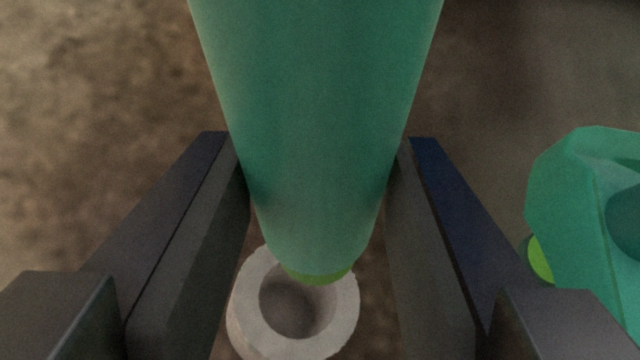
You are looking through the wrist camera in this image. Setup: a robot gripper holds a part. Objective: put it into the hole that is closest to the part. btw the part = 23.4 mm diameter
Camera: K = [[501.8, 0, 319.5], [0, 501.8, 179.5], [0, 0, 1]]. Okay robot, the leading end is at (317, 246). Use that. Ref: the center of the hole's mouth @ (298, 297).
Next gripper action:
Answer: Tilt the part's tail end 12.2° right, pivoting on its leading end. Move the part 1.7 mm right and 6.6 mm down in the image. Then guide it straight in.
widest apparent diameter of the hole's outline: 82 px
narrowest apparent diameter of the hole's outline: 79 px
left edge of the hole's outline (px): (258, 296)
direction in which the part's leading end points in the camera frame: [0.00, 0.41, 0.91]
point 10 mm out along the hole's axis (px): (304, 291)
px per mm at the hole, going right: 3.3
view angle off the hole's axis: 13.8°
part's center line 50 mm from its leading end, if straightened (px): (384, 161)
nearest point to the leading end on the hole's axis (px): (323, 273)
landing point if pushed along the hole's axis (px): (293, 275)
